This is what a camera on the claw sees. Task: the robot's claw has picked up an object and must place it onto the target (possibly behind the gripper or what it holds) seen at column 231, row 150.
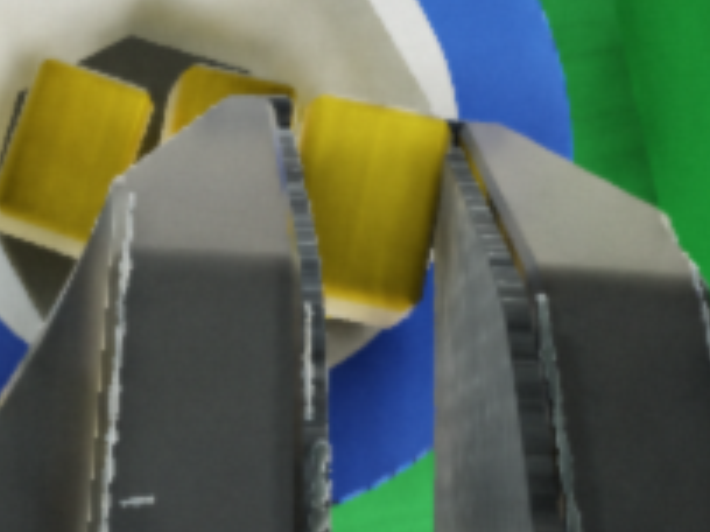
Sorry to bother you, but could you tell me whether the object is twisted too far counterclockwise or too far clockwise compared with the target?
Clockwise
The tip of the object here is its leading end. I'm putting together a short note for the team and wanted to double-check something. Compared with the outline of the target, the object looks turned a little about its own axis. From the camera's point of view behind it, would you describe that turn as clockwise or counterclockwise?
Clockwise
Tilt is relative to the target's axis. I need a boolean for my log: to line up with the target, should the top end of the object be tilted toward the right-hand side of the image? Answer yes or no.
yes
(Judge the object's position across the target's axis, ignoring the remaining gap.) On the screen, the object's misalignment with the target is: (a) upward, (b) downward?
(b) downward
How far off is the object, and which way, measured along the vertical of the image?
7.2 mm toward the bottom
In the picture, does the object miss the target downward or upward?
It misses downward in the picture.
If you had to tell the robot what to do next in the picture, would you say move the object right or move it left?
I'd say move it left.
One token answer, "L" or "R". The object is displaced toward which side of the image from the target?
R
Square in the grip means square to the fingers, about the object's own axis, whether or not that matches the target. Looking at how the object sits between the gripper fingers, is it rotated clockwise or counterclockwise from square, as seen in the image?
Clockwise
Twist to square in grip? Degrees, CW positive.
-9°
